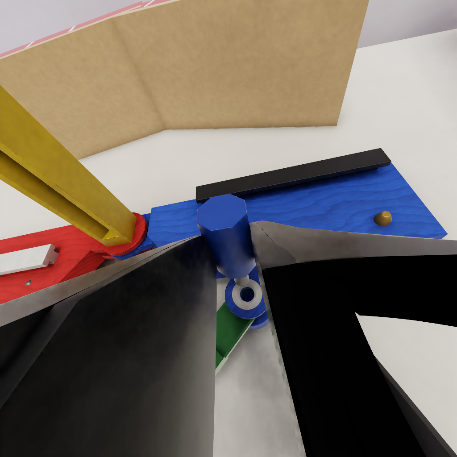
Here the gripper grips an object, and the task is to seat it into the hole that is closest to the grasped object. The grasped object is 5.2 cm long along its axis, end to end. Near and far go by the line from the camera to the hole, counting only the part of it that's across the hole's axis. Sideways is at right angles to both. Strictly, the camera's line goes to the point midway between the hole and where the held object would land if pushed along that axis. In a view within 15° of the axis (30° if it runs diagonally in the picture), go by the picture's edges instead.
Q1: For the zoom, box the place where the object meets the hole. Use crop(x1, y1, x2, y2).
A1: crop(200, 240, 300, 340)
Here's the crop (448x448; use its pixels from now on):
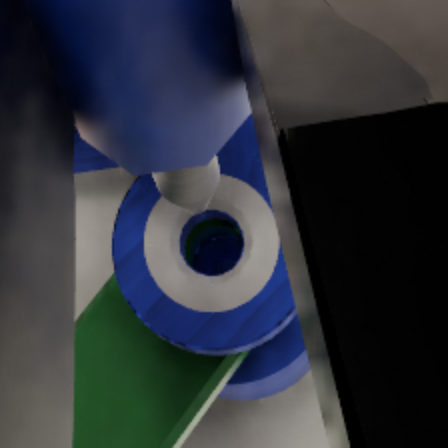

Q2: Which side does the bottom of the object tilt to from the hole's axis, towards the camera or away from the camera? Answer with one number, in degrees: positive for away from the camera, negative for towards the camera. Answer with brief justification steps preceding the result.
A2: If it were straight, the object would be seen about 18° from end-on
It's seen about 27° from end-on
Its back end leans 27 - 18 = 9° away from the camera, so its bottom points towards the camera
Final answer: -9

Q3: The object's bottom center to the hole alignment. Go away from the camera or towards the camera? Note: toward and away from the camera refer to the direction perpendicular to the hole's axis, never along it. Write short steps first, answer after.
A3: Bottom at (196, 205), hole at (210, 240)
Gap along the axis ≈ 6.8 mm
Pushed straight in, it lands at (204, 221)
Its miss has a component of 19.7 px away from the camera
Scale that way ≈ 8.51 px/mm
Offset = 19.7 / 8.51 = 2.3 mm
Final answer: Towards

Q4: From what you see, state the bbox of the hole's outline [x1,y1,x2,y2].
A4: [174, 203, 246, 278]

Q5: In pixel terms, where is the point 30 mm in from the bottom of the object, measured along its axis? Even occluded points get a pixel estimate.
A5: (149, 51)

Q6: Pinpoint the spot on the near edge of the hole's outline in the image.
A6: (227, 274)
